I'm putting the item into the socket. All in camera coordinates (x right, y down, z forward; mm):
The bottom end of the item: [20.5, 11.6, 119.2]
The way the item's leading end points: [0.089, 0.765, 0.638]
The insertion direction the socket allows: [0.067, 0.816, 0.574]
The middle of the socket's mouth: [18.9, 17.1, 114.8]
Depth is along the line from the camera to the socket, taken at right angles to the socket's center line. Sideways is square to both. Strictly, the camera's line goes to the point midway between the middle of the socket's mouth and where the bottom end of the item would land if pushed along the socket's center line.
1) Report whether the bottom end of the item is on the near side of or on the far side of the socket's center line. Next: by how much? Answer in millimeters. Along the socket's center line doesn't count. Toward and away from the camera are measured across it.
7 mm to the far side
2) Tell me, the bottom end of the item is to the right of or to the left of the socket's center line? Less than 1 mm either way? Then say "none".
none
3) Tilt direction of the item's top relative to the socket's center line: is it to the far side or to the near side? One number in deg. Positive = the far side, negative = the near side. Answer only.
-5
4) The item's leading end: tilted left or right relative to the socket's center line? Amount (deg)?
0°
